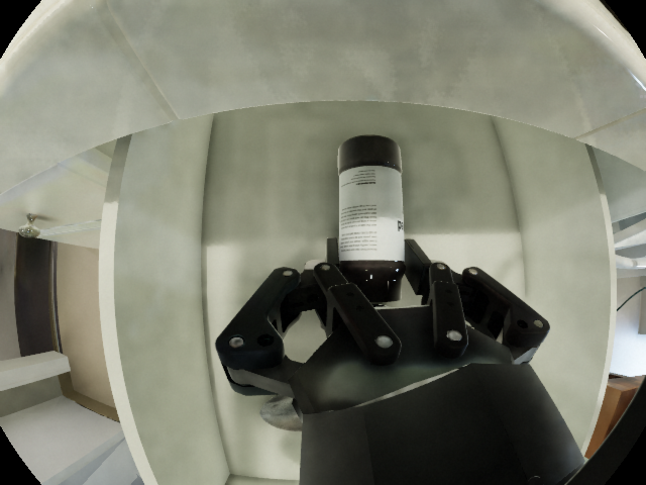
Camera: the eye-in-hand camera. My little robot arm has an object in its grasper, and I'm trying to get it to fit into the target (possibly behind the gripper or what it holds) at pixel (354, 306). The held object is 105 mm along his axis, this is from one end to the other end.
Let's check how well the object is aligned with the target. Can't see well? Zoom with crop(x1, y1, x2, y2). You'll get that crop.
crop(250, 140, 470, 360)
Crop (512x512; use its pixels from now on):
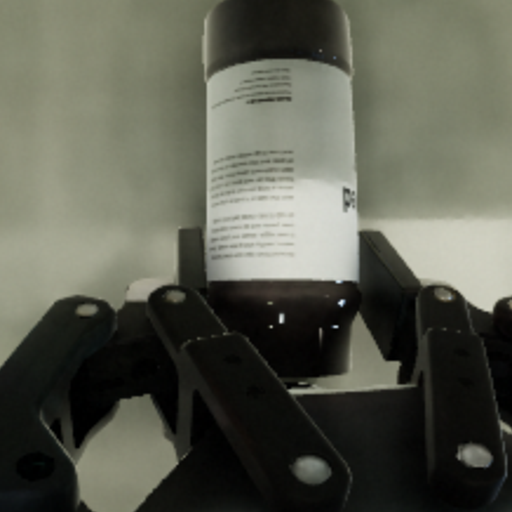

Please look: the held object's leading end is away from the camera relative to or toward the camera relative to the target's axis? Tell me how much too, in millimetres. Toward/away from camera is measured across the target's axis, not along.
Unclear from this view: probably between 14.0 mm toward and 9.0 mm away. A closer look or another angle would help.

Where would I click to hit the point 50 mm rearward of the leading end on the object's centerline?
(281, 192)

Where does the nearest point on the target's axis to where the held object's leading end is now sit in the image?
(243, 370)

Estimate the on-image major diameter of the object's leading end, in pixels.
139 px

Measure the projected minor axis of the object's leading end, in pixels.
14 px

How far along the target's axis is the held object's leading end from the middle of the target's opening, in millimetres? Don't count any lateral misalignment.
4.8 mm

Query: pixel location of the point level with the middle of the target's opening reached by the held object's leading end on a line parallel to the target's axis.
(280, 387)

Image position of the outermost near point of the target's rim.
(240, 397)

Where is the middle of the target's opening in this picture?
(242, 388)

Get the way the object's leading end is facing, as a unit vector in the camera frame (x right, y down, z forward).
[-0.02, 0.99, -0.12]

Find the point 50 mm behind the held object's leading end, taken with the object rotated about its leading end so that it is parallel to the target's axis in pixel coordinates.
(279, 193)

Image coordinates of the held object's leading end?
(281, 370)
